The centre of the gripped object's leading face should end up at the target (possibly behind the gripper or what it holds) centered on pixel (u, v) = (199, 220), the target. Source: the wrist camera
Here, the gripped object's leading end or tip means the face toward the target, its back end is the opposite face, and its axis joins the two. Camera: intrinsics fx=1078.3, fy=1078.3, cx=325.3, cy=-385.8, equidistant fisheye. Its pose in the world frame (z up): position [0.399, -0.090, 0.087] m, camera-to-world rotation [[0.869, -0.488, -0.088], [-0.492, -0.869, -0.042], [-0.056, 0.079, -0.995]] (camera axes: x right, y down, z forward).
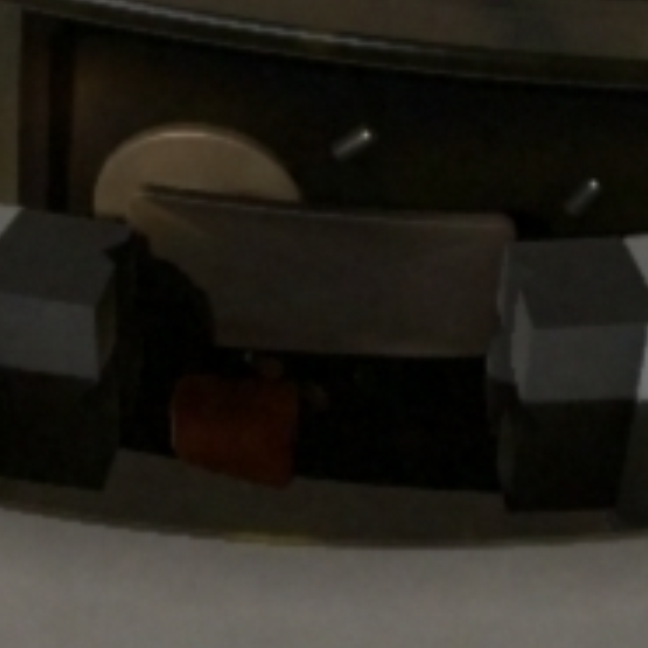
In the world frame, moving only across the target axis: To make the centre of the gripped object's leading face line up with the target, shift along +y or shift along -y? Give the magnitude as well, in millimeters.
+y, 3.6 mm
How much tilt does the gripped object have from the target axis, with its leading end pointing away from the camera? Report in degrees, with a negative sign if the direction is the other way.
1
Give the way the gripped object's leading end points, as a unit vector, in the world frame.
[-0.03, 0.00, -1.00]
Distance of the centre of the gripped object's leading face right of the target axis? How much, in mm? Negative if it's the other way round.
11.1
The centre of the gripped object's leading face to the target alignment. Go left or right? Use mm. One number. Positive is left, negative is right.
11.1
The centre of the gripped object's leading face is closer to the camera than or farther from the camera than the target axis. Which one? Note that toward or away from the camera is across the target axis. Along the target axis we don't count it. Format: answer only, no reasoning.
closer
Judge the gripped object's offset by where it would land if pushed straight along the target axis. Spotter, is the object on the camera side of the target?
Yes
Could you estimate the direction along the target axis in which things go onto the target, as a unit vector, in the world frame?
[0.00, 0.00, -1.00]
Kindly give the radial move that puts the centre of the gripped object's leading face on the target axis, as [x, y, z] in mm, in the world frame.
[-11.4, 3.6, 0.0]
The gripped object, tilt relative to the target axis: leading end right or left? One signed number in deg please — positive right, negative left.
-1
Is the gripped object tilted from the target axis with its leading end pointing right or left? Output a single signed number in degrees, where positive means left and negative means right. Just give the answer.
1
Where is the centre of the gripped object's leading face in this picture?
(319, 270)
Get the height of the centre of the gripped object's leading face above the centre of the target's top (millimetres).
9.6 mm
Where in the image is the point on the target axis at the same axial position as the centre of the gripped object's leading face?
(181, 283)
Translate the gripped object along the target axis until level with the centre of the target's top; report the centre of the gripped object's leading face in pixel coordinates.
(326, 205)
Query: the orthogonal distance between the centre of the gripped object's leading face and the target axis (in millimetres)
11.9 mm
